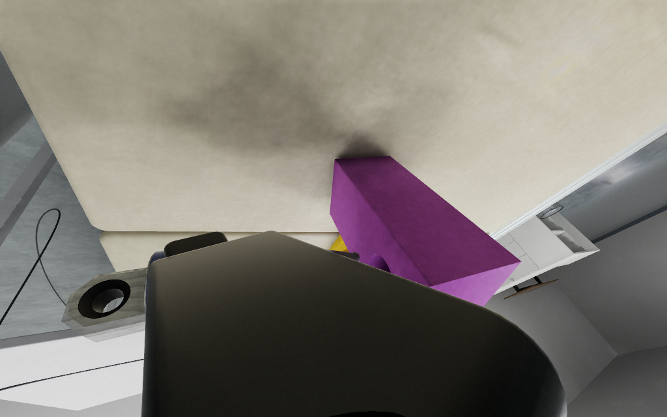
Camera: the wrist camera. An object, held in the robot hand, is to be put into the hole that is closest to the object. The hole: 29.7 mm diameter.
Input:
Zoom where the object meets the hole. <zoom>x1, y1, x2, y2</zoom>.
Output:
<zoom>290, 160, 450, 320</zoom>
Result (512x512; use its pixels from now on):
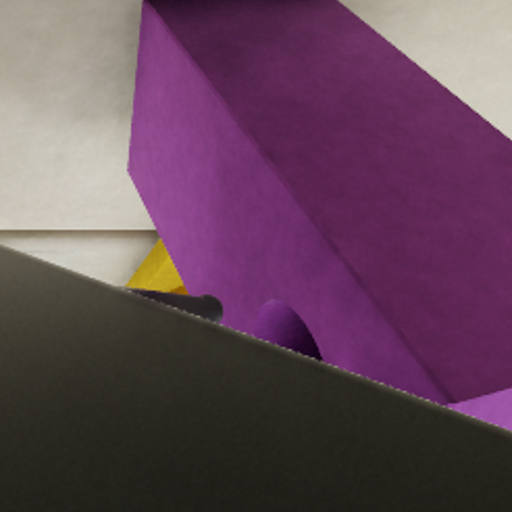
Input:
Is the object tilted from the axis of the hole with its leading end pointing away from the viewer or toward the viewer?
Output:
Away
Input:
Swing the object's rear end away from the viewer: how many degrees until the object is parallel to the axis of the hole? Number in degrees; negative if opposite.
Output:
9
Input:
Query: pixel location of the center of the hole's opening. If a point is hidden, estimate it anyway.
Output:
[289, 379]
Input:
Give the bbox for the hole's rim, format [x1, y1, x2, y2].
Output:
[253, 299, 334, 462]
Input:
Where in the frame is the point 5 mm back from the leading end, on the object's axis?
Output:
[197, 312]
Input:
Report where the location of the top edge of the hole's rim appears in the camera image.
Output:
[269, 300]
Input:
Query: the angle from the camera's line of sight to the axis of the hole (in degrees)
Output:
64
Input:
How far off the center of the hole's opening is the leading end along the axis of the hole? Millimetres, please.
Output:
11.4 mm
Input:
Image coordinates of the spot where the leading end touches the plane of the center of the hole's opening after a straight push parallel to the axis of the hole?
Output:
[275, 297]
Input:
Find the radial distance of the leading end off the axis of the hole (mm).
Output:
15.4
